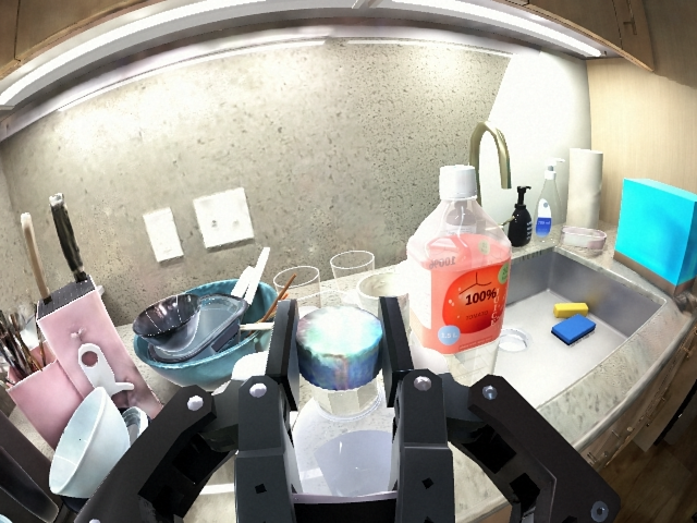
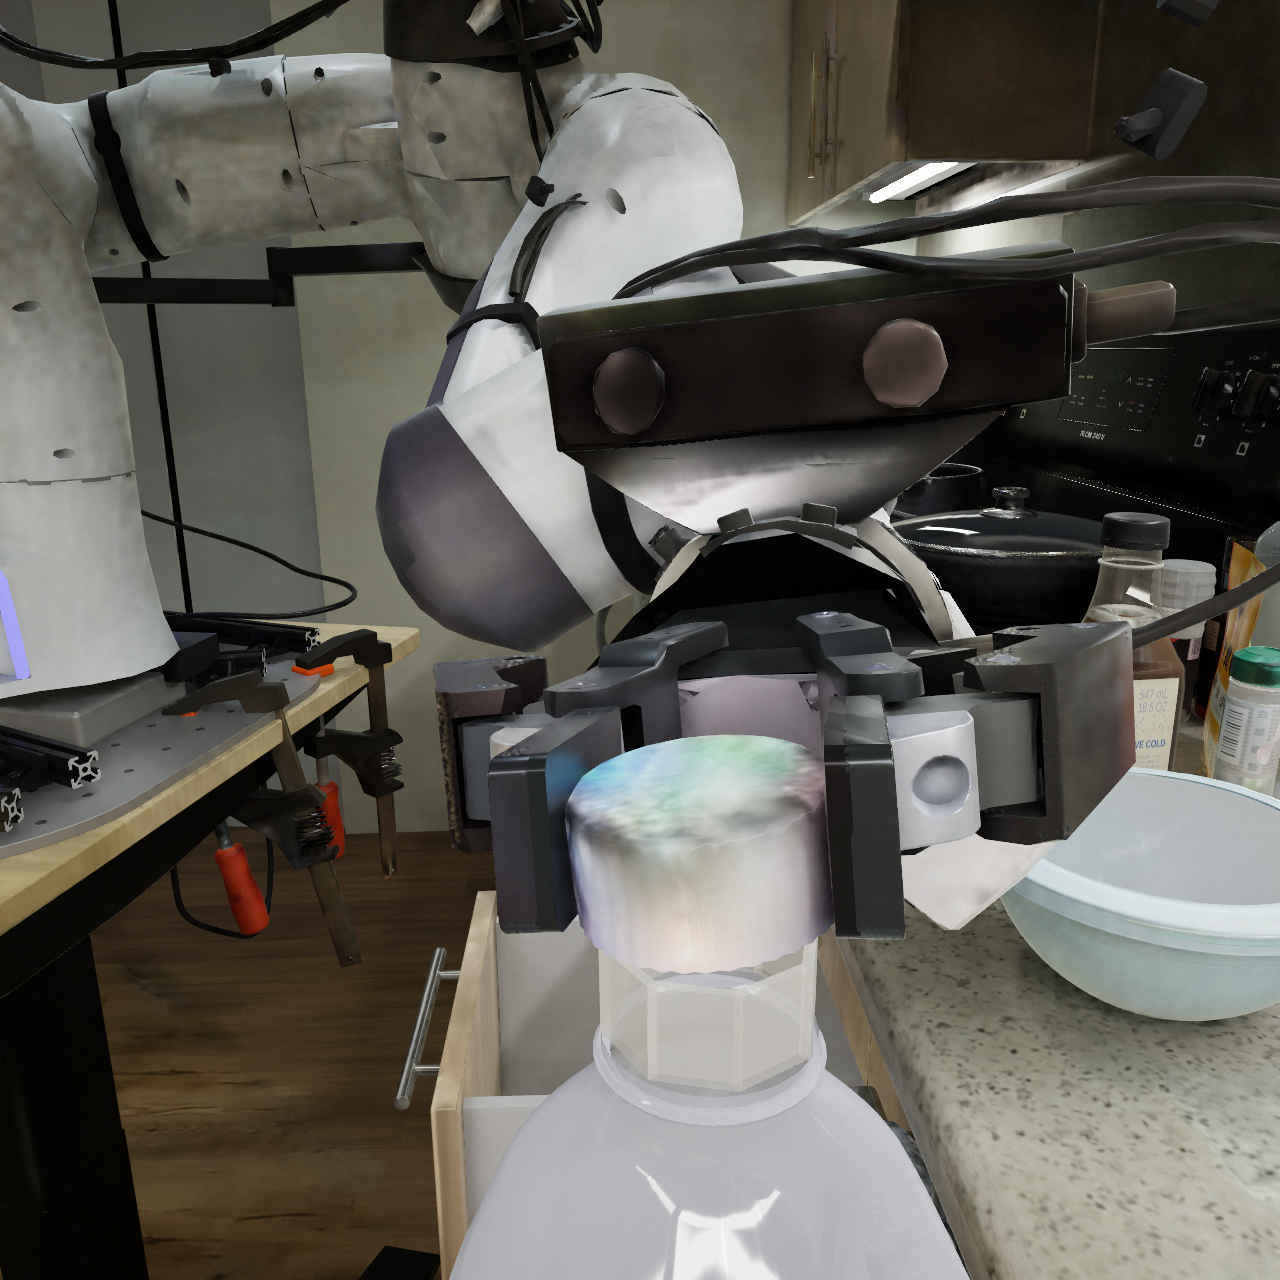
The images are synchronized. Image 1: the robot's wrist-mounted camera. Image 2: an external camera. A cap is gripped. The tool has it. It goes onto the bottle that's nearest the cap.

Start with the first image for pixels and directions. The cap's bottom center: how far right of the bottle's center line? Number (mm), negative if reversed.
-0.3
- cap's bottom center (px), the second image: [712, 898]
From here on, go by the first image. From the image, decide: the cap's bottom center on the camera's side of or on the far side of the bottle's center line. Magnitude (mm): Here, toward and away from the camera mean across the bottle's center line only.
0.4 mm to the camera's side
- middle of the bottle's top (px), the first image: [341, 368]
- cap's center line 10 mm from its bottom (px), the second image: [703, 826]
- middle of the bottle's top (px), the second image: [709, 932]
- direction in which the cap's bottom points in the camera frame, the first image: [0.01, 0.93, 0.37]
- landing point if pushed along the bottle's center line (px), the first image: [341, 369]
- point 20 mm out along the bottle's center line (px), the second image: [711, 785]
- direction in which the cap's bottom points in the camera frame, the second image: [0.13, 0.96, 0.26]
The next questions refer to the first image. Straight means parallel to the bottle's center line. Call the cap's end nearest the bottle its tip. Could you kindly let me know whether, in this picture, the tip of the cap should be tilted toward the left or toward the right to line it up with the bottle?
The tip should be tilted toward the right.
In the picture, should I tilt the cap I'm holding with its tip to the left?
No
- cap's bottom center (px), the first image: [339, 360]
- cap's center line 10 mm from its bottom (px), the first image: [339, 340]
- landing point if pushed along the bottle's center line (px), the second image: [712, 930]
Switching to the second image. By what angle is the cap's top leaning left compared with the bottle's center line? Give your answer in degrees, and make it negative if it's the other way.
7
